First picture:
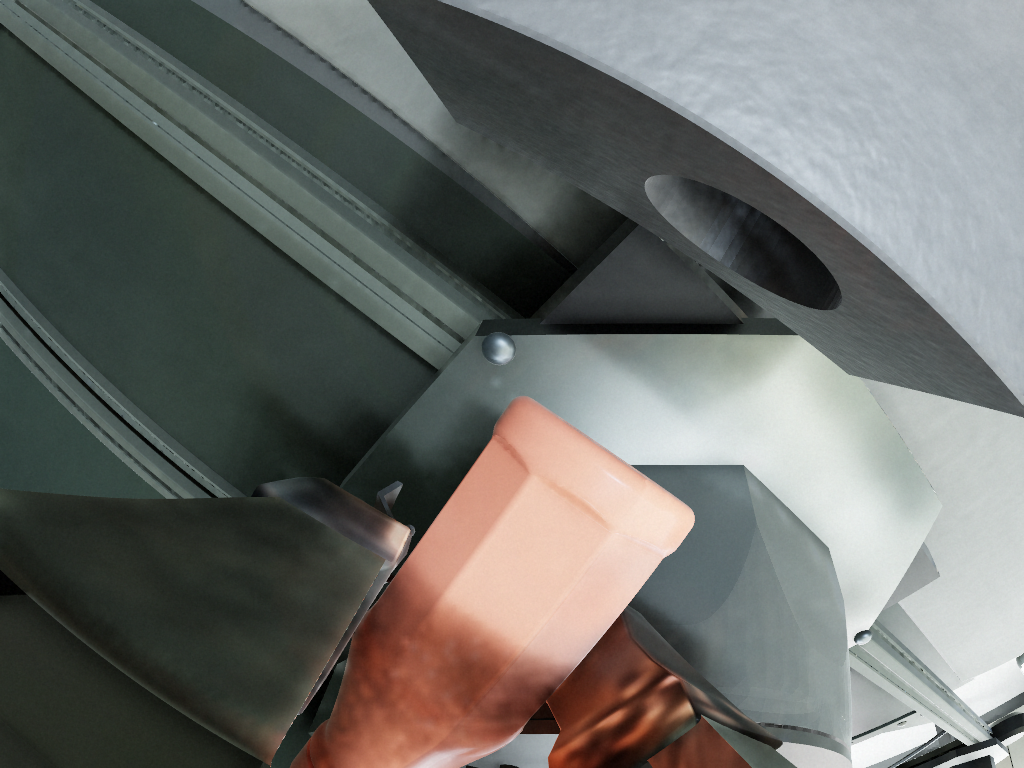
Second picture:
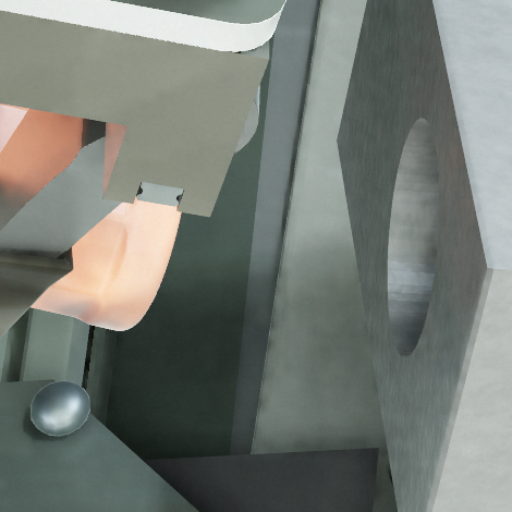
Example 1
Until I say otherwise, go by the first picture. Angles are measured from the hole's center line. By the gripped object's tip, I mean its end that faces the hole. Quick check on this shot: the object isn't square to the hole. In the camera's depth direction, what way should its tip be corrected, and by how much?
Toward the camera, 10°
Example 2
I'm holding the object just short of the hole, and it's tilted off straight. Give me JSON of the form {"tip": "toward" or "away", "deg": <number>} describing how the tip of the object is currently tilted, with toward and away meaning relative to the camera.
{"tip": "away", "deg": 10}
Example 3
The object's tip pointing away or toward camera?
away
